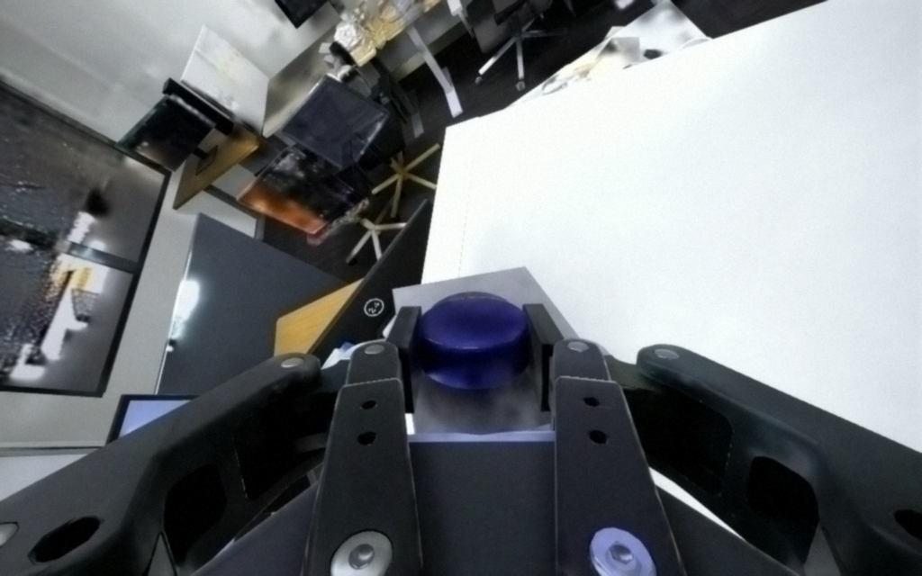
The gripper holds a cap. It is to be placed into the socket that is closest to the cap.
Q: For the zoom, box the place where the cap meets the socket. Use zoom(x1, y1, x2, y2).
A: zoom(300, 186, 690, 576)
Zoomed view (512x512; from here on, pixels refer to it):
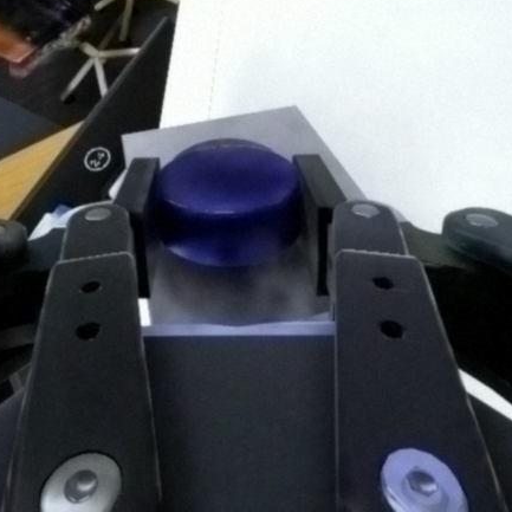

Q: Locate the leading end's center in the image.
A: x=228, y=222

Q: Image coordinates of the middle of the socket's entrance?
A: x=226, y=173

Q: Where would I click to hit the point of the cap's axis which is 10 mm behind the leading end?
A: x=227, y=192

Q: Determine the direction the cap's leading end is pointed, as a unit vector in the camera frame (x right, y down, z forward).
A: [0.04, 0.92, 0.40]

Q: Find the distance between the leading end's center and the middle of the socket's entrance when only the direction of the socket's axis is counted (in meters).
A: 0.0061

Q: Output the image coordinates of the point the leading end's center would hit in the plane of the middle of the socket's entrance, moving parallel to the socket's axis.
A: x=228, y=236

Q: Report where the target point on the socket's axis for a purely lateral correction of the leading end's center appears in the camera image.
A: x=226, y=159

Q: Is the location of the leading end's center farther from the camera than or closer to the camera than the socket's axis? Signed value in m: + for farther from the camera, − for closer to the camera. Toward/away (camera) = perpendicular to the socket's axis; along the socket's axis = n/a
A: -0.0288

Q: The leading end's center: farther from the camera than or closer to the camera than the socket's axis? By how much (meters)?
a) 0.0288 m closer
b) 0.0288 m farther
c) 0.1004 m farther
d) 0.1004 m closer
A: a

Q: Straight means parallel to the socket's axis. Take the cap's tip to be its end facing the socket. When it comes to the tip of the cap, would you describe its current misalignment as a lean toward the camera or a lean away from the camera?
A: Toward

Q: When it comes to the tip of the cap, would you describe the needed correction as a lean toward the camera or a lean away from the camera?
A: Away

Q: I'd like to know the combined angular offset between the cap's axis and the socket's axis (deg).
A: 12
